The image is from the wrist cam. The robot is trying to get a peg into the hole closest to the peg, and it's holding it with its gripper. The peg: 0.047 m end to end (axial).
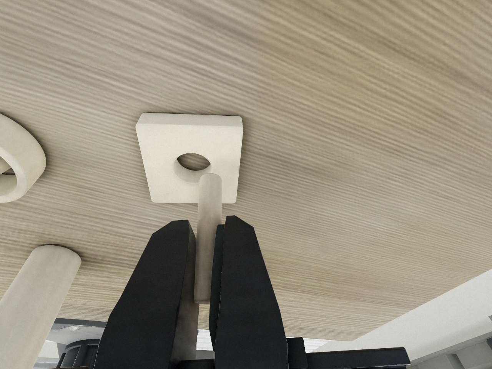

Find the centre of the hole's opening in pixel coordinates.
[192, 169]

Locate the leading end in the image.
[210, 178]

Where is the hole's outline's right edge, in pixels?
[211, 171]

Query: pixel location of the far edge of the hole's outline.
[191, 183]

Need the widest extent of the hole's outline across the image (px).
39 px

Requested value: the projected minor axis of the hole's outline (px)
30 px

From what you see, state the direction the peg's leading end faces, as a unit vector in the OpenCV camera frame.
[-0.05, -0.84, 0.54]

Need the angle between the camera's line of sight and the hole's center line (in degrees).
39 degrees

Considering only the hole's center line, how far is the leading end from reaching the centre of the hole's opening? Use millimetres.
13 mm

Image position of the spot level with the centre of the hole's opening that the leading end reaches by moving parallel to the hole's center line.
[211, 159]

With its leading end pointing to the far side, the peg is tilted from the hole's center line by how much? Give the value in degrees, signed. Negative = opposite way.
-15

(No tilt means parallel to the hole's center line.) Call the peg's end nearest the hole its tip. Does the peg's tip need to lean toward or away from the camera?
It needs to lean away from the camera.

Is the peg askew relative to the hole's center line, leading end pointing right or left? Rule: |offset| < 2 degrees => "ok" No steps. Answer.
left

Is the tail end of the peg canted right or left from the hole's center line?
right

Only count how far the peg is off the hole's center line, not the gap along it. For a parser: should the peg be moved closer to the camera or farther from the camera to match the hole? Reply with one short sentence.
It should be moved farther from the camera.
